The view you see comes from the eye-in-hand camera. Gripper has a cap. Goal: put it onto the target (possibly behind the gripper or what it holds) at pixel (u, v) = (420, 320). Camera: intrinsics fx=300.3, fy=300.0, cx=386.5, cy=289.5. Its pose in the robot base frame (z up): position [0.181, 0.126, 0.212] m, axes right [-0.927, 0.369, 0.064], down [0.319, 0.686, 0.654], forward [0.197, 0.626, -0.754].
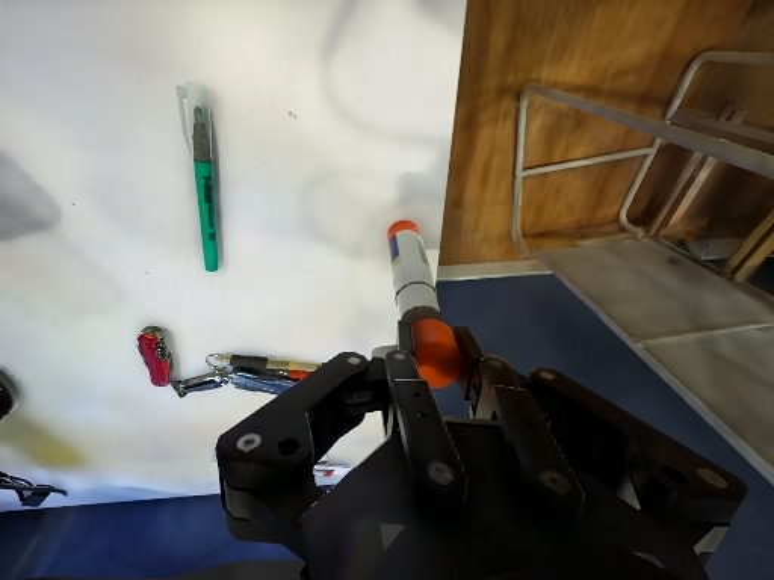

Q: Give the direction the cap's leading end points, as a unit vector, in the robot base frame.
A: [0.06, 0.37, -0.93]

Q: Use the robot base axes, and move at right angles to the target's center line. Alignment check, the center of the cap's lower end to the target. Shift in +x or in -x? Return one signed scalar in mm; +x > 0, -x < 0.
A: +1.3

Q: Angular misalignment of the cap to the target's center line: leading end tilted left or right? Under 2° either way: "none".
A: none

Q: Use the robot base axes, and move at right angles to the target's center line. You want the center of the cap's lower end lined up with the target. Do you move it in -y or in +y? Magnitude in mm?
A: 6.4 mm -y

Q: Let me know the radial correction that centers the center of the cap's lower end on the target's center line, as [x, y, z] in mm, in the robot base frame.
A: [1.3, -6.4, 0.0]

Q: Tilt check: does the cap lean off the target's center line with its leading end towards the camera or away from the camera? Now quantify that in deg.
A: 22° away

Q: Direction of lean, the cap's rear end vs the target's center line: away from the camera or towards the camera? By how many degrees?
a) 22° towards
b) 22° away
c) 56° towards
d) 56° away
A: a

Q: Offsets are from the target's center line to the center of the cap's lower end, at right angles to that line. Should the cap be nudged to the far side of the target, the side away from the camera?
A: No

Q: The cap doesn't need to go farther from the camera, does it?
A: No, it doesn't.

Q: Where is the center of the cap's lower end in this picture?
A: (429, 340)

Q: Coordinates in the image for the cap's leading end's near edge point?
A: (424, 319)

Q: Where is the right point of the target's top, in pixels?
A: (441, 316)

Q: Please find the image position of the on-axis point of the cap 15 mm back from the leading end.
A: (432, 355)

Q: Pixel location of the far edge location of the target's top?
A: (423, 333)

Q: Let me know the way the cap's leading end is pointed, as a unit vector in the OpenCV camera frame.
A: [0.02, -0.33, 0.94]

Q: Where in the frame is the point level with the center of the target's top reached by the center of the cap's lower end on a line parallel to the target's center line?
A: (426, 326)

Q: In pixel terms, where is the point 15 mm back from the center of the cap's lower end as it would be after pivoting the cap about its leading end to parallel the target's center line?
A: (434, 362)
